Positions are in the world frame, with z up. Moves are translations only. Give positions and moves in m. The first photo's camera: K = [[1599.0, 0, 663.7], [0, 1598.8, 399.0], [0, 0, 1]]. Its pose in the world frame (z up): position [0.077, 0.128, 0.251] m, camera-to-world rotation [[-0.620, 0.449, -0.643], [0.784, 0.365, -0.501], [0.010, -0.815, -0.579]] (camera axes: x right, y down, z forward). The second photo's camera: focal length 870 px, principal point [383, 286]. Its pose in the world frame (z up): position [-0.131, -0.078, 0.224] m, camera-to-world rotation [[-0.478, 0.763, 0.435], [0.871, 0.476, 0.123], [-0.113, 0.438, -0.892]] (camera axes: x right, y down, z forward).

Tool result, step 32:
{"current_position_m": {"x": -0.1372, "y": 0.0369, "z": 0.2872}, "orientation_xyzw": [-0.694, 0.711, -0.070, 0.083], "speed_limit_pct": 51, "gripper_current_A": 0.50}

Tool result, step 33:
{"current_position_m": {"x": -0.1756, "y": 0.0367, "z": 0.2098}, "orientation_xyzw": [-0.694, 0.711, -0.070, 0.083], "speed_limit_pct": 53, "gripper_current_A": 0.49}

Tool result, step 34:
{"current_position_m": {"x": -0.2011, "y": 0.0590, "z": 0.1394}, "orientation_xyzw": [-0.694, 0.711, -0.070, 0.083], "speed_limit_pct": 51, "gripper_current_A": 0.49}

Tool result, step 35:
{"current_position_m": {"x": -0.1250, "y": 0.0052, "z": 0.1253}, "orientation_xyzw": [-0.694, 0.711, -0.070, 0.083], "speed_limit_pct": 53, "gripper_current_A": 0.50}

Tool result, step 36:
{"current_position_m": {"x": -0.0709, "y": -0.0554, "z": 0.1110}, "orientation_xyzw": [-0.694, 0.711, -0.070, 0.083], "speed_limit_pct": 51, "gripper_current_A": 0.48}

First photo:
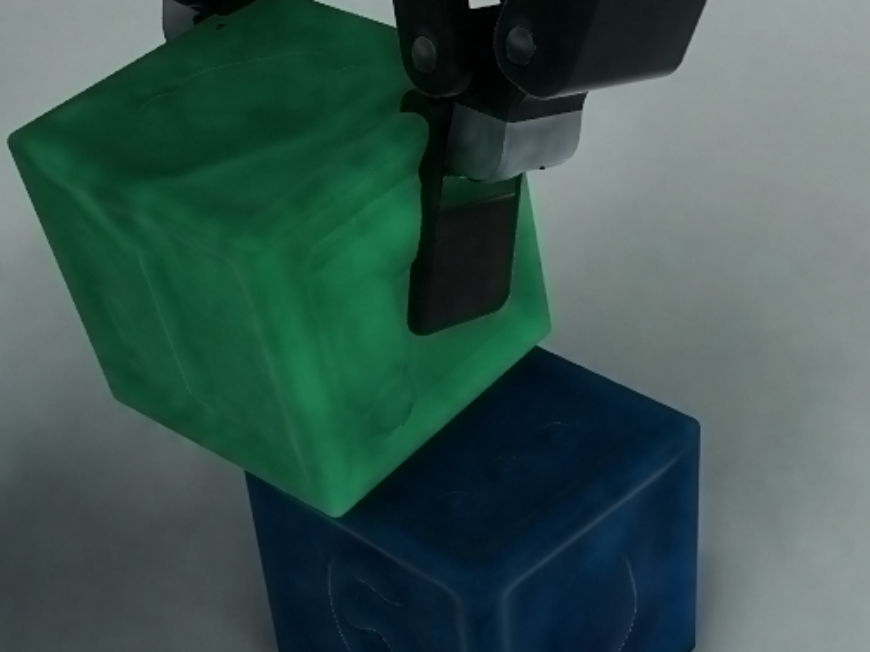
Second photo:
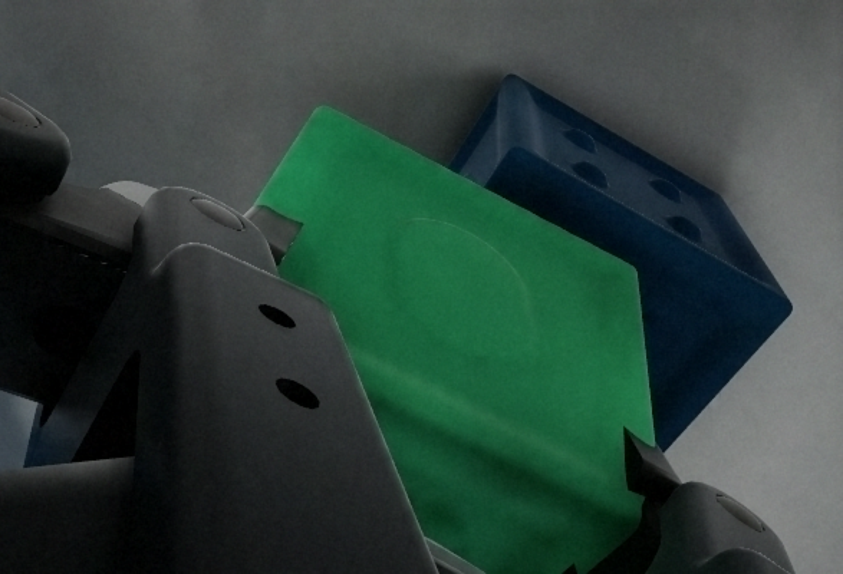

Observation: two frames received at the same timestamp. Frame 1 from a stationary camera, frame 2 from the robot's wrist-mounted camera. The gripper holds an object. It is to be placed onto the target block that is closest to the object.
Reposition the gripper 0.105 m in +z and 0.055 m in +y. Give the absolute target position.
{"x": -0.0709, "y": -0.0004, "z": 0.2160}

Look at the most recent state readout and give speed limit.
51%

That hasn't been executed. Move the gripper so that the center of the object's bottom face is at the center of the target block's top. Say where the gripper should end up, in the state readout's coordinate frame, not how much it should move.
{"x": -0.0758, "y": -0.0278, "z": 0.1073}
